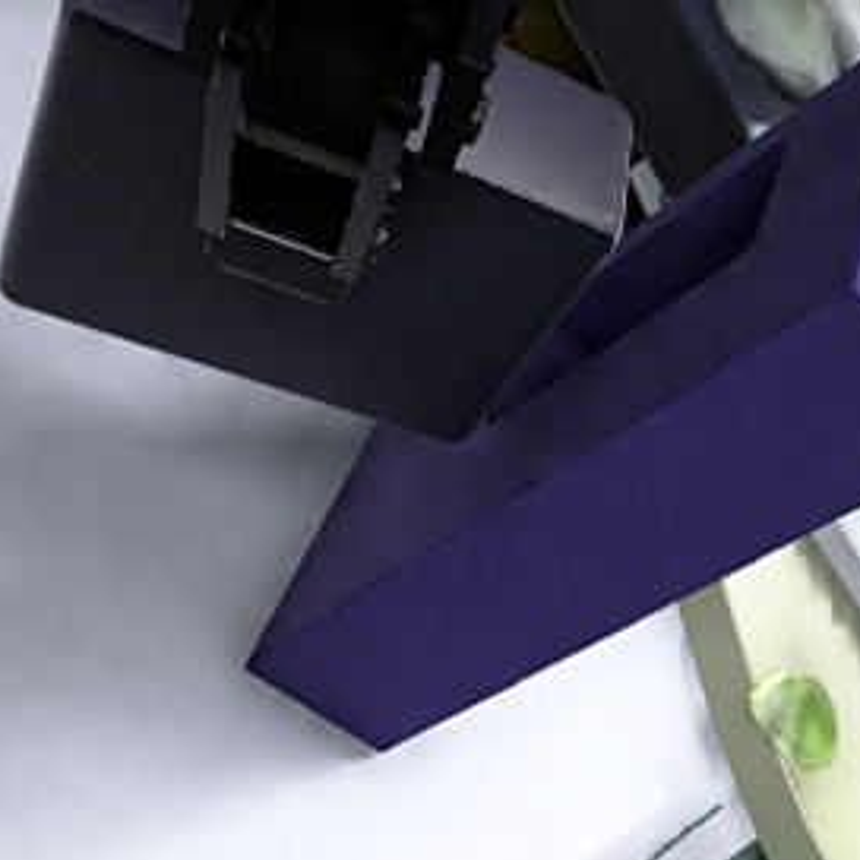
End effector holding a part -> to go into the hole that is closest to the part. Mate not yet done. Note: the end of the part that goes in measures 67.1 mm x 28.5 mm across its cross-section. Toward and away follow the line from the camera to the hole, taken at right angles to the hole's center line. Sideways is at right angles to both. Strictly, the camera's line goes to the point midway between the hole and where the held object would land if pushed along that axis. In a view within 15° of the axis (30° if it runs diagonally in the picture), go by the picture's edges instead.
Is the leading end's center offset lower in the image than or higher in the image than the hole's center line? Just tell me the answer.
lower
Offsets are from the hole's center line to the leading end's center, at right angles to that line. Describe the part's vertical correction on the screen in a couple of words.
Move it up
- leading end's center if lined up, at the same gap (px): (572, 235)
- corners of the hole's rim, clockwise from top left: (533, 319), (792, 131), (752, 248), (479, 434)
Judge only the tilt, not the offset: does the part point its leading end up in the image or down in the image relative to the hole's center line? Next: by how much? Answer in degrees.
20.2° up
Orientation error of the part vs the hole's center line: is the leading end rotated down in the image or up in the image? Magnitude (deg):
20.2° up
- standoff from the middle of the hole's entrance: 13.5 mm
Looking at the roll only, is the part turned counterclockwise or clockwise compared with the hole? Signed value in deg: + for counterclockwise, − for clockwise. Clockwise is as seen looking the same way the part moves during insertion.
-3.2
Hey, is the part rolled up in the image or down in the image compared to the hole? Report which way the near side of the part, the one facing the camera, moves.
down
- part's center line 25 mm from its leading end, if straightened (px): (422, 183)
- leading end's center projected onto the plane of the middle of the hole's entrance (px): (608, 346)
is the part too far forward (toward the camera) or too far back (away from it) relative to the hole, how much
too far forward, 13.0 mm
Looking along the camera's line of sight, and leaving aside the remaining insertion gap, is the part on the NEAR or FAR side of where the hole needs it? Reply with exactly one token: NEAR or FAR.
NEAR
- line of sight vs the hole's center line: 74.3°
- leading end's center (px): (546, 292)
